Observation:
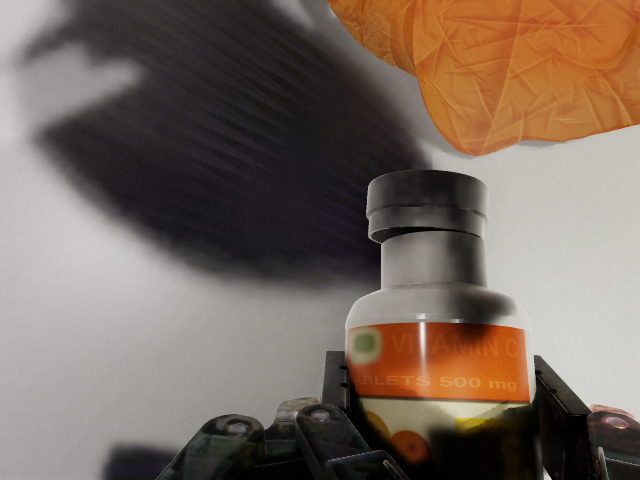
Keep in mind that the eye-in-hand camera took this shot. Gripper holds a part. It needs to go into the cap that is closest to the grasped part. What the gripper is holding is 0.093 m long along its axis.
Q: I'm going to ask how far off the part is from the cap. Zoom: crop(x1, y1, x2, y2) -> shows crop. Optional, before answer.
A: crop(290, 140, 630, 480)
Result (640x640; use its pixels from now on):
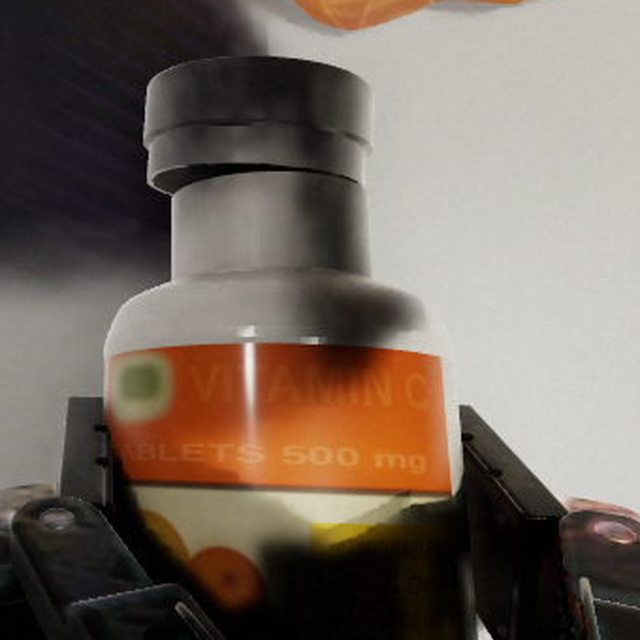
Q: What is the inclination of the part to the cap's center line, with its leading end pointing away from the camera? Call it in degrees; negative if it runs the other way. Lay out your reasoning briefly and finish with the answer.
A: If it were straight, the part would be seen about 79° from end-on
It's seen about 74° from end-on
Its back end leans 79 - 74 = 5° towards the camera, so its leading end points away from the camera
Final answer: 5
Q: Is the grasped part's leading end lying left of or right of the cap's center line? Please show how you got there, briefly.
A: Leading end at (268, 200), cap at (253, 187)
Gap along the axis ≈ 2.9 mm
Pushed straight in, it lands at (268, 184)
Its miss has a component of 15.4 px right
Scale that way ≈ 5.9 px/mm
Offset = 15.4 / 5.9 = 2.6 mm
Final answer: right
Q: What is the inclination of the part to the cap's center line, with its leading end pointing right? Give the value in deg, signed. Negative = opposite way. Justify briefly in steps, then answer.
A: Leading end at (268, 200)
50 mm back along its center line: (277, 508)
If it were straight, that would be at (254, 505)
The difference has a component of 22.9 px right
At about 6.5 px/mm, that's 22.9 / 6.5 = 3.5 mm
Its back end leans asin(3.5 / 50) = 4° that way, so its leading end points left
Final answer: -4
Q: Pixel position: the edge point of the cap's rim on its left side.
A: (151, 182)
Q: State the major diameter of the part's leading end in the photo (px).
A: 197
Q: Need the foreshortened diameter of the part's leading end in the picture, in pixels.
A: 54
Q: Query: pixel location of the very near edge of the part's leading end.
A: (269, 171)
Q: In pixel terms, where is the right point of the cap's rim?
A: (359, 191)
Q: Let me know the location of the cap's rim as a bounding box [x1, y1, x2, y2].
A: [151, 163, 359, 206]
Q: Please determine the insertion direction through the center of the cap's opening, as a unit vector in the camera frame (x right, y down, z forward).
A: [0.09, -0.98, 0.19]
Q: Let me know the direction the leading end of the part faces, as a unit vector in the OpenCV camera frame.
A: [0.04, -0.96, 0.29]
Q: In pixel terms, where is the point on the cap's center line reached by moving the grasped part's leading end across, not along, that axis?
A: (252, 203)
